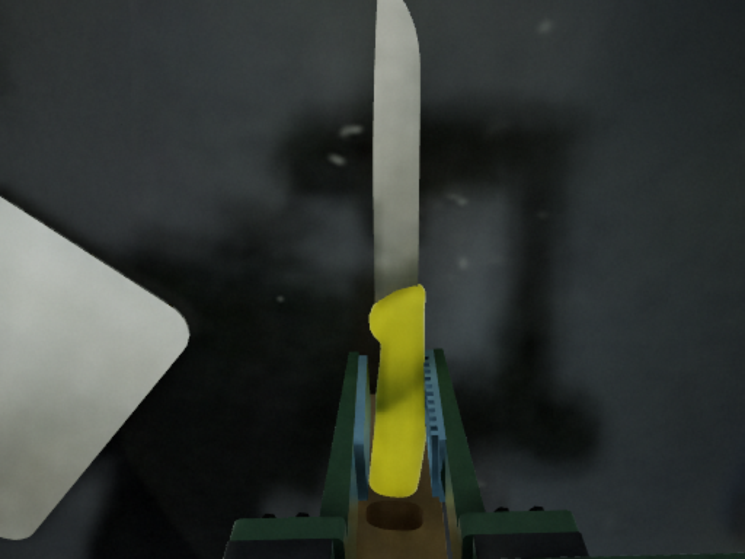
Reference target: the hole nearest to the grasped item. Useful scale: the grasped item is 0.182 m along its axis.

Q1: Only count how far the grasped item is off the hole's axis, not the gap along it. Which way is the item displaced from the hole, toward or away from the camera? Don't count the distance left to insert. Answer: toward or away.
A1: away
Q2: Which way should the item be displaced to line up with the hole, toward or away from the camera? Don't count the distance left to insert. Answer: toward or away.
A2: toward
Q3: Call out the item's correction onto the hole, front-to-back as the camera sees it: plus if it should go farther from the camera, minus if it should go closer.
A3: -2 mm
